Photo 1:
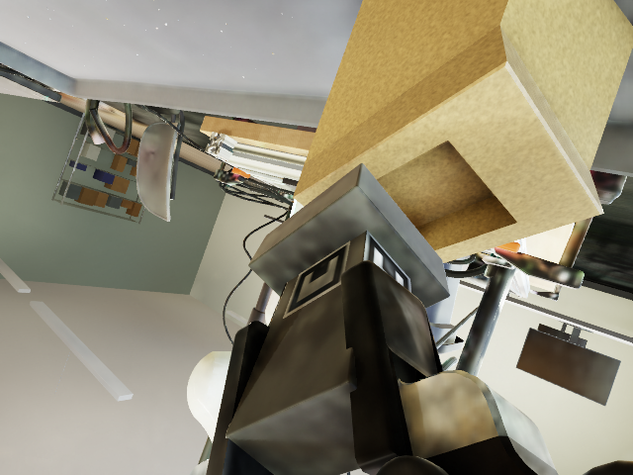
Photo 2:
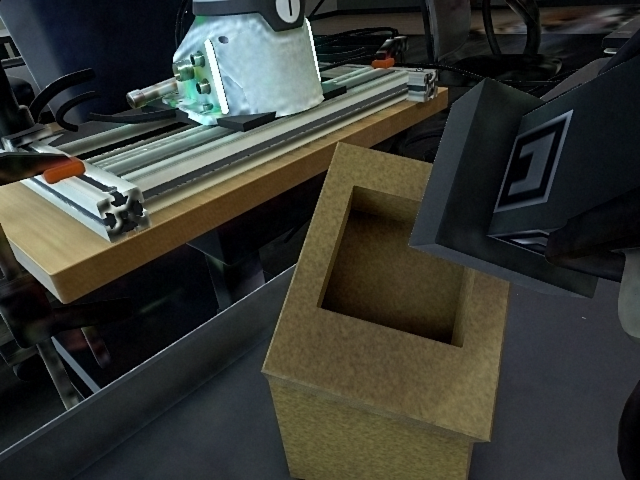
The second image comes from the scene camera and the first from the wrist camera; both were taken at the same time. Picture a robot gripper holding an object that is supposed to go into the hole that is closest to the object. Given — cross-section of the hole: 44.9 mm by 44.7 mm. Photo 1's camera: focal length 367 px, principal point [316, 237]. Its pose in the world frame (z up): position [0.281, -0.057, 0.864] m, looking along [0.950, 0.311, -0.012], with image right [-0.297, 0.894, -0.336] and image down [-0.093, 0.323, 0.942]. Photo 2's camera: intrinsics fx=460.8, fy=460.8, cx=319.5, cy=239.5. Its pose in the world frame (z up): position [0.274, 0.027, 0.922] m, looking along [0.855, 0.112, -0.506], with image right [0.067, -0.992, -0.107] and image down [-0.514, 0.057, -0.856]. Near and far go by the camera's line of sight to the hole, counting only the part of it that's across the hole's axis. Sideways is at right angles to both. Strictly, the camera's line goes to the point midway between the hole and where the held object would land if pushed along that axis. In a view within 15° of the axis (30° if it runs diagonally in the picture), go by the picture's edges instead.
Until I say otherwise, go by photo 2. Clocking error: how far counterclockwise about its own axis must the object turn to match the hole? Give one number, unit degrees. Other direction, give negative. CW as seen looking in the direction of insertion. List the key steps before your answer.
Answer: Across its leading end, its midline runs from [477, 270] to [518, 129]
Matched to the hole, that would run from [477, 270] to [517, 129]
So it's rolled about 1° clockwise
=> 1

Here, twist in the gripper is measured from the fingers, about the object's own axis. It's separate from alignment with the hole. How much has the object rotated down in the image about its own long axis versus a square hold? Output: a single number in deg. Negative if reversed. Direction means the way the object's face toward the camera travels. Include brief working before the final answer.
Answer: Across its leading end, its midline runs from [477, 270] to [518, 129]
Square in the fingers, that would run from [476, 270] to [519, 130]
So it's rolled about 1° down in the image
=> 1

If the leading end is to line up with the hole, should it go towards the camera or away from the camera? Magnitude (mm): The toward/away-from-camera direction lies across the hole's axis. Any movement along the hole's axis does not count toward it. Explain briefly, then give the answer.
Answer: Photo 2: leading end at [498, 199], hole at [403, 260]
Photo 1: leading end at [351, 247], hole at [426, 210]
Let g be the gap along the axis, d the offset away from photo 2's camera, and s the offset to the right in photo 2
s ≈ 14.7 mm
In photo 2 it looks 25.7 mm out along the axis: 0.4 g + 0.91 d - 0.11 s = 25.7
In photo 1 it looks 12.7 mm out along the axis: 0.73 g + 0.22 d - 0.64 s = 12.7
Solving: g = 24.5 mm, d = 19.3 mm
=> Towards, 19.3 mm

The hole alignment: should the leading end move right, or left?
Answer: Left

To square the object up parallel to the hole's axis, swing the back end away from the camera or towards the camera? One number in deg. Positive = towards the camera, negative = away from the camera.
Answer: -13

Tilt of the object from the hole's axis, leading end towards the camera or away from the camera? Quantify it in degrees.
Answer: Away, 13°

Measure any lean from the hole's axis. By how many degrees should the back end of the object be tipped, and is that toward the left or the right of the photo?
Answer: 19°, toward the left.

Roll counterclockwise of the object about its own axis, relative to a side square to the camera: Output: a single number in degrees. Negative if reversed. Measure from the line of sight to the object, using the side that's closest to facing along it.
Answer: -33
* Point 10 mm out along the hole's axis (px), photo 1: [425, 231]
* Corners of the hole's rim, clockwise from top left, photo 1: [341, 198], [447, 139], [517, 222], [411, 258]
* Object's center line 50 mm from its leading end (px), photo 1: [330, 366]
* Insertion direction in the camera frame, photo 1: [0.21, -0.78, 0.59]
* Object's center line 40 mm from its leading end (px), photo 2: [610, 170]
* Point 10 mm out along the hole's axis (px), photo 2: [409, 247]
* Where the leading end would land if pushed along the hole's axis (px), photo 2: [472, 235]
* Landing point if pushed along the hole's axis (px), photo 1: [361, 195]

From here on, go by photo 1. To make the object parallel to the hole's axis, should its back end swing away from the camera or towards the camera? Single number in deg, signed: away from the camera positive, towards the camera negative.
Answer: 23

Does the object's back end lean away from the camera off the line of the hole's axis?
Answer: No
